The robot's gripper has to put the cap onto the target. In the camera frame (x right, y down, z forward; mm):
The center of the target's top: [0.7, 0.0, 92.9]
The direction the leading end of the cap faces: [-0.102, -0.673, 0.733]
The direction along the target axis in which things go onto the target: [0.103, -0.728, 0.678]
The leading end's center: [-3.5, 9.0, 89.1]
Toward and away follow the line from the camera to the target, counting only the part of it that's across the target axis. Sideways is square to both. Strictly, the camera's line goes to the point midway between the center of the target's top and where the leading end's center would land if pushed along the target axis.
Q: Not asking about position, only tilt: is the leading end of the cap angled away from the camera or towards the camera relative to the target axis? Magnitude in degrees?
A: 5.8 degrees away
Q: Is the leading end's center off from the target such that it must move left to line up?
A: no
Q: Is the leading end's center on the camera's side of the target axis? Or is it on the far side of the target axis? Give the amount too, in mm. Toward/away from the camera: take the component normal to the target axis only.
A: 3.7 mm to the far side
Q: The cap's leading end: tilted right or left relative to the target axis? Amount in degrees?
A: 11.2 degrees left
